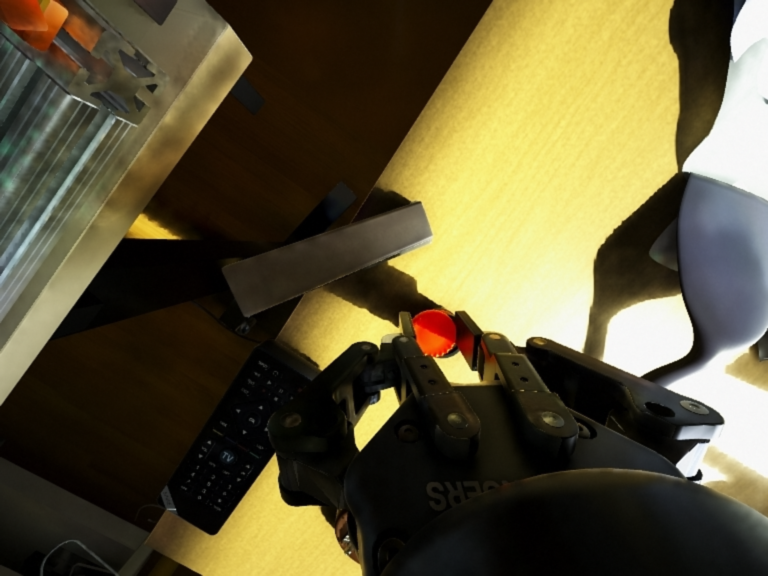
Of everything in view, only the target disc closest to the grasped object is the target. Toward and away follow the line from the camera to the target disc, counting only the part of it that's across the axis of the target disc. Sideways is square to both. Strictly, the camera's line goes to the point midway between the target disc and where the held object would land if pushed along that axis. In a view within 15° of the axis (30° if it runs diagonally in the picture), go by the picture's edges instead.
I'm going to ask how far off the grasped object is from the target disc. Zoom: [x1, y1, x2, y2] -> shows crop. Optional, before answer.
[370, 260, 490, 380]
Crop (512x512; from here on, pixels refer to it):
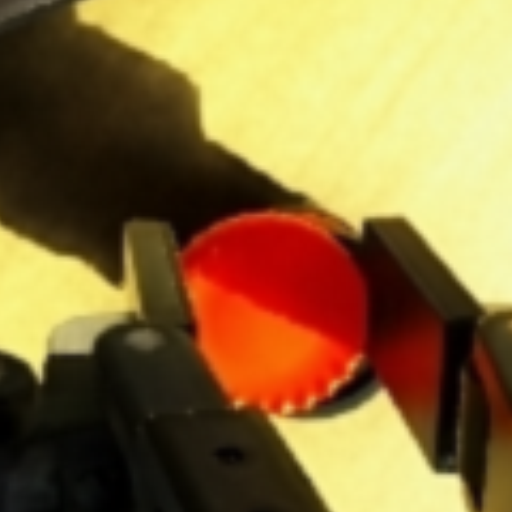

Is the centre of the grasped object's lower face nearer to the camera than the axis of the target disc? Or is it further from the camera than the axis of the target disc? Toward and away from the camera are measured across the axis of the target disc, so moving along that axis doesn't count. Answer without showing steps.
nearer

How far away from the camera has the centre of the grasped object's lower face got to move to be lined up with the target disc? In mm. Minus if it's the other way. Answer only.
8.0

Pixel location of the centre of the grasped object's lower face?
x=260, y=307

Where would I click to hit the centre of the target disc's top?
x=311, y=328

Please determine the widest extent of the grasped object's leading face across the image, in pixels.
204 px

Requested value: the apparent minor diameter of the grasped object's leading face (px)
188 px

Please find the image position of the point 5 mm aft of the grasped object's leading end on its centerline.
x=266, y=319

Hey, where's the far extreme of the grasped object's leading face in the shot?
x=304, y=389

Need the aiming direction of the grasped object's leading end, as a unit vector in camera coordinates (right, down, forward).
[-0.01, -0.21, 0.98]

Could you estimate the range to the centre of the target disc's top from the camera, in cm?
18.2 cm

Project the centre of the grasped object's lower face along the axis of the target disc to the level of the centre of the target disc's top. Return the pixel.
x=257, y=301
